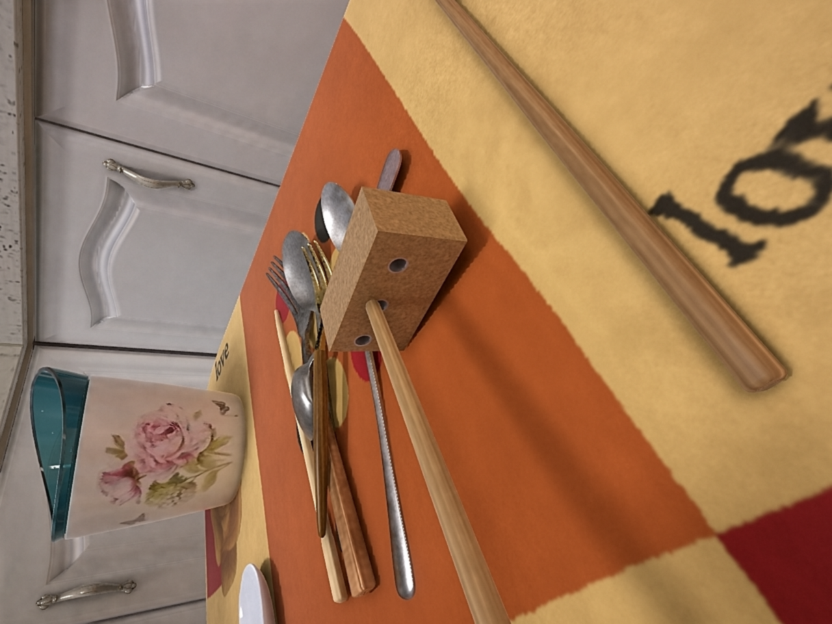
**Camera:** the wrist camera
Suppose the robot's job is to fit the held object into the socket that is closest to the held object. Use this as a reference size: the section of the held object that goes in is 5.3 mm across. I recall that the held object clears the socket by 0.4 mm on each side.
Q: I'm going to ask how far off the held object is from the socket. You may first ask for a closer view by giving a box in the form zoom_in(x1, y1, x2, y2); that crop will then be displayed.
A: zoom_in(320, 270, 420, 370)
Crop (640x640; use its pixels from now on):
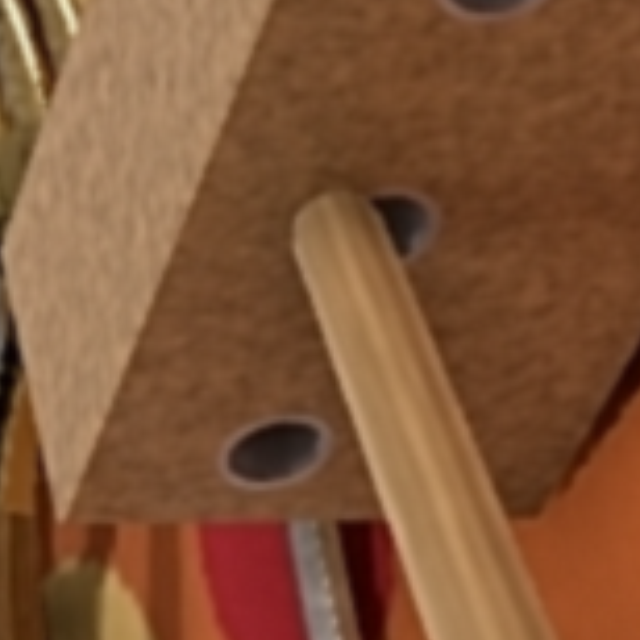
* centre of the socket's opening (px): (379, 231)
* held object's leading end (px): (333, 220)
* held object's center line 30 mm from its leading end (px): (470, 584)
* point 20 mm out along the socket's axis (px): (467, 509)
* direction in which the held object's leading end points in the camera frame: [-0.30, -0.61, 0.74]
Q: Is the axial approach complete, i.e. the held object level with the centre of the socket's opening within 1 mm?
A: yes
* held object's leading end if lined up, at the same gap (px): (381, 239)
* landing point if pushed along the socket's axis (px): (330, 212)
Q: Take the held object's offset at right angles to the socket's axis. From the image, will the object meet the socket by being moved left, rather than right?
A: No
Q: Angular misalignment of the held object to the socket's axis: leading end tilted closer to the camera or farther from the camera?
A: farther
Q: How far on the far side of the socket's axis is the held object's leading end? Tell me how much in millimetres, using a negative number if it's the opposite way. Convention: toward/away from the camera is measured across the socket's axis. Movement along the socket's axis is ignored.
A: -3
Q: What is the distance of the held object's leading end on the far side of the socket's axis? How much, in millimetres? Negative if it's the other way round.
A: -3
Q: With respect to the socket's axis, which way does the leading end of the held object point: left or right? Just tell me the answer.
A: left
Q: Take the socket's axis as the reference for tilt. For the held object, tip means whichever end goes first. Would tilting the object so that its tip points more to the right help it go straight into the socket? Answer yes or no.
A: yes
